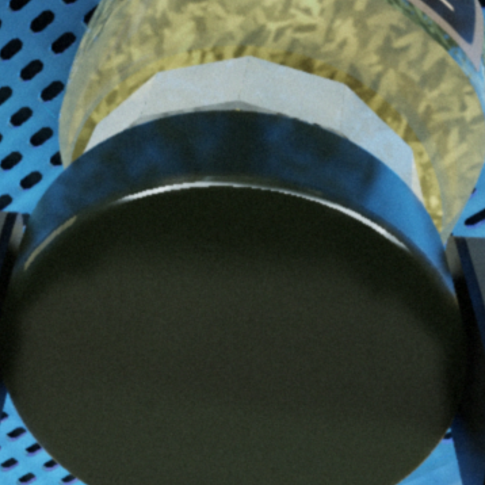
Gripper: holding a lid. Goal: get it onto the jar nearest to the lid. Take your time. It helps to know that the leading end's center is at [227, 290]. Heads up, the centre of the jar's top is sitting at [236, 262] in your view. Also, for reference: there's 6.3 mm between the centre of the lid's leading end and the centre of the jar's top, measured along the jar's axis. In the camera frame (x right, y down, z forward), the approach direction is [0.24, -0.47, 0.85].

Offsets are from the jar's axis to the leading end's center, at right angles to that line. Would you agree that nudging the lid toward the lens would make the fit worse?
No
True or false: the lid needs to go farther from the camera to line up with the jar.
False
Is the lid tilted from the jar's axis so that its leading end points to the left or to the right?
Left
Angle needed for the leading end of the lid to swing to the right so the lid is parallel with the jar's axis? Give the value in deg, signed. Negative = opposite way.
+7
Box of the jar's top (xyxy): [61, 102, 428, 401]
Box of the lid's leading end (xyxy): [18, 107, 448, 444]
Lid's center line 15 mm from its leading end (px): [226, 359]
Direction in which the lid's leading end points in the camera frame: [0.12, -0.48, 0.87]
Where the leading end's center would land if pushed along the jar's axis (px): [233, 265]
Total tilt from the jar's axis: 7°
